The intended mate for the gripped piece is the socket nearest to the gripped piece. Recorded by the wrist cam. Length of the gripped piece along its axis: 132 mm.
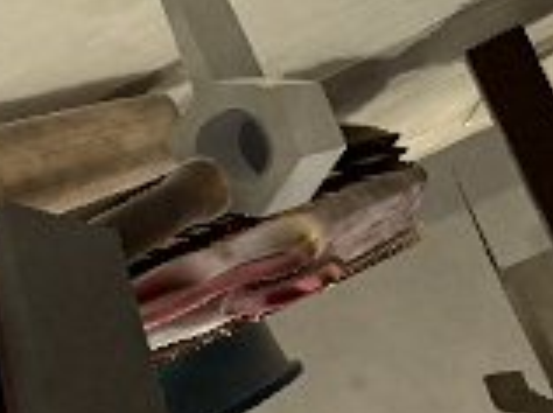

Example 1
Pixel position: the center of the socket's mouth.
[231, 148]
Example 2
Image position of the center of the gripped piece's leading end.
[203, 188]
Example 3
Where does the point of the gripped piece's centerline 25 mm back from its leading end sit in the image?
[137, 226]
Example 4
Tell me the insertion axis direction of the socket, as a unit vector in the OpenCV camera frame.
[0.53, -0.18, 0.83]
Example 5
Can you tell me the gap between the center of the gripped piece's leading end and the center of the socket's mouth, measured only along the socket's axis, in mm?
7.5 mm
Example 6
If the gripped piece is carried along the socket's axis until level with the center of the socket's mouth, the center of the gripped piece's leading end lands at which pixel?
[222, 183]
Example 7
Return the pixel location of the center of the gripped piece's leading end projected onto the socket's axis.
[212, 152]
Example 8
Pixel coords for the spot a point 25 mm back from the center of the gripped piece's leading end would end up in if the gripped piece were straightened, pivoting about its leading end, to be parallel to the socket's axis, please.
[128, 207]
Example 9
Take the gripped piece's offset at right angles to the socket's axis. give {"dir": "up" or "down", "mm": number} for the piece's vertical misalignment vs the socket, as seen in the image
{"dir": "down", "mm": 5.6}
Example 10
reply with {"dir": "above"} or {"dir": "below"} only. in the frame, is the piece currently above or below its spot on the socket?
{"dir": "below"}
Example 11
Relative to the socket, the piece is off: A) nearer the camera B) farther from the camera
B
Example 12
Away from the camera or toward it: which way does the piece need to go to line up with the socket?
toward
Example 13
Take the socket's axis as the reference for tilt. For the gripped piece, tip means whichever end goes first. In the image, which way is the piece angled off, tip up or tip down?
Tip up
